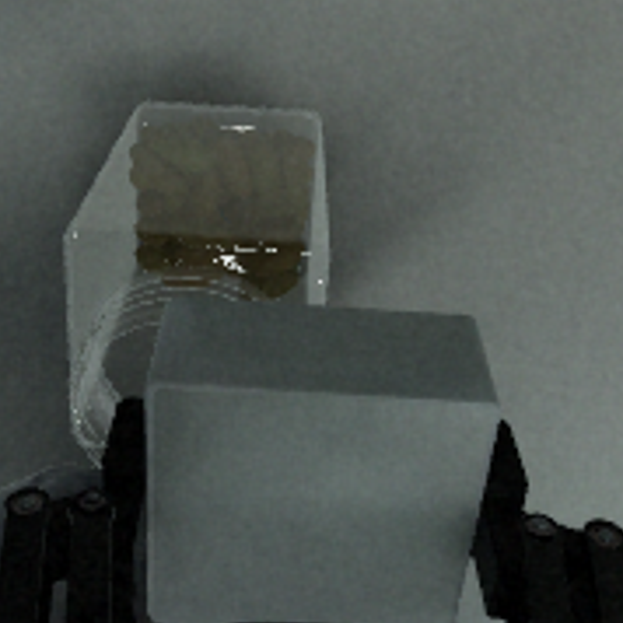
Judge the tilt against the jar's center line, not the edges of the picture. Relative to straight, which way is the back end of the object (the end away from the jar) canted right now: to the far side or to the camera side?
Far side
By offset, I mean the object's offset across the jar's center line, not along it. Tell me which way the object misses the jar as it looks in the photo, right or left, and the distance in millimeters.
Right, 25.8 millimeters
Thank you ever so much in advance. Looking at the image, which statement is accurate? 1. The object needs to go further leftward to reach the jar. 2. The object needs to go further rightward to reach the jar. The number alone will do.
1
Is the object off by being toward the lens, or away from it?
Toward the lens, 2.7 mm.
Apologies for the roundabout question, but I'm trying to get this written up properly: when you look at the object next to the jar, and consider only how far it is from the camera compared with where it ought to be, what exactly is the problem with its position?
It's too close to the camera
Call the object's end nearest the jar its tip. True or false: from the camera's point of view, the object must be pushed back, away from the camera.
True
